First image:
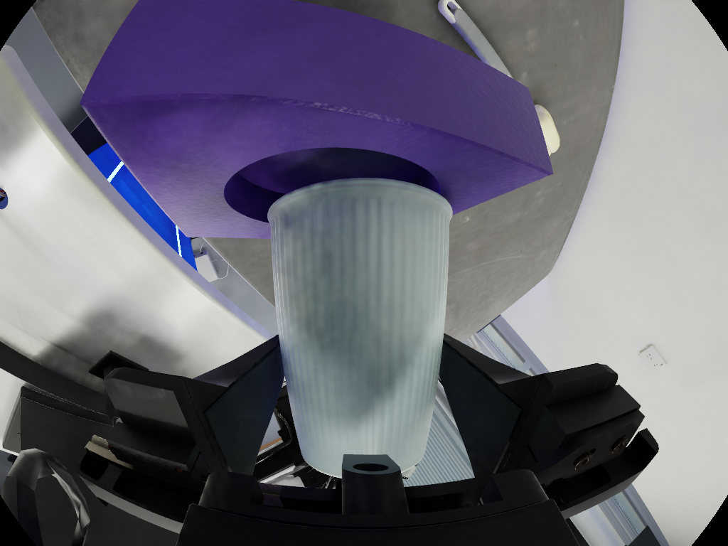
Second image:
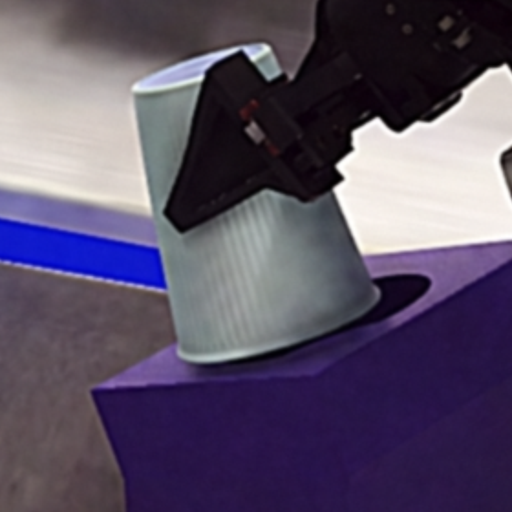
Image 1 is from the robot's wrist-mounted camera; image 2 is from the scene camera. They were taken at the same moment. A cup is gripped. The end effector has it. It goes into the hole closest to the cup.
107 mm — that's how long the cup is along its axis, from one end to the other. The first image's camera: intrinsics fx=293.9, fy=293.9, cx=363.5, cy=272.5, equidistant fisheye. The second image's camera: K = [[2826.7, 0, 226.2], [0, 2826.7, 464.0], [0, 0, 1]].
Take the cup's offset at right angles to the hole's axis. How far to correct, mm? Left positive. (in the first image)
12.0 mm
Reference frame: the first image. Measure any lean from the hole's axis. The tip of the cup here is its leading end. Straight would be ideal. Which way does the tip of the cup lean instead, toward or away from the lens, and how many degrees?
Away from the lens, 3°
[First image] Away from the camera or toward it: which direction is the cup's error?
Away from the camera.
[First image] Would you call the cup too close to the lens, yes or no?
No
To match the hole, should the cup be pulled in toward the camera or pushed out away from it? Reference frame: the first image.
Pulled in
